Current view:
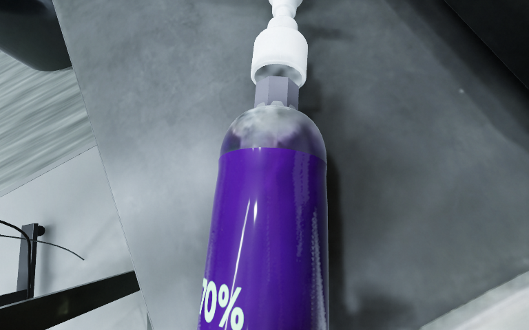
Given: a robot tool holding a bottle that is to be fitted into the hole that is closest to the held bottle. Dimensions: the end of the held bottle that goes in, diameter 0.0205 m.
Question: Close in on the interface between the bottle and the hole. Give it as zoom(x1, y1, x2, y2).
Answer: zoom(160, 10, 420, 270)
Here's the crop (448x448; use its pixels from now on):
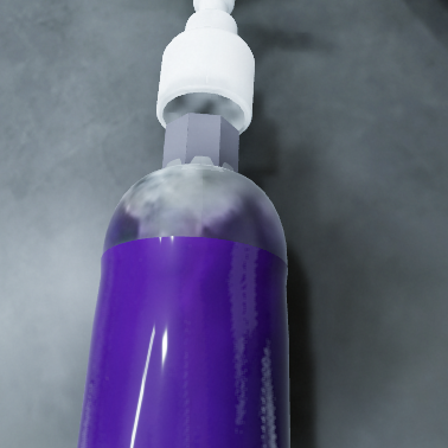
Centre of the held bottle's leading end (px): (201, 136)
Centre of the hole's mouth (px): (203, 118)
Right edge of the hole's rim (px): (245, 121)
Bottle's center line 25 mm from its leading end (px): (196, 216)
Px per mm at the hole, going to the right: 3.5
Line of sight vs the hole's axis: 57°
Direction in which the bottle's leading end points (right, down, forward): [0.06, -0.95, 0.30]
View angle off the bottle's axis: 55°
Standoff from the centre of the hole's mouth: 4.1 mm
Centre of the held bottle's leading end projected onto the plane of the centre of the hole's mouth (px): (202, 124)
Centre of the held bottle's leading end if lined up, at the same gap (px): (202, 131)
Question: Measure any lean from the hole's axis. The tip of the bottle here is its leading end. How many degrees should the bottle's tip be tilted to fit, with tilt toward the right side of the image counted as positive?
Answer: 2°
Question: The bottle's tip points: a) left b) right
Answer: a
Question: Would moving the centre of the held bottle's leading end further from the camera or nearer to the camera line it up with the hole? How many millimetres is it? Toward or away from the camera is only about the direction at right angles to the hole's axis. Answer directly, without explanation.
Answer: 2.8 mm nearer
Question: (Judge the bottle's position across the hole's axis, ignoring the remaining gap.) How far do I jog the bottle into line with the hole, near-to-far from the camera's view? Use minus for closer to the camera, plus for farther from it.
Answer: -2.8 mm
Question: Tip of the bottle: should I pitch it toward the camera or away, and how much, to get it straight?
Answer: Toward, 4°
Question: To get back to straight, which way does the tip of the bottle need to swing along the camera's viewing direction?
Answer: Toward the camera
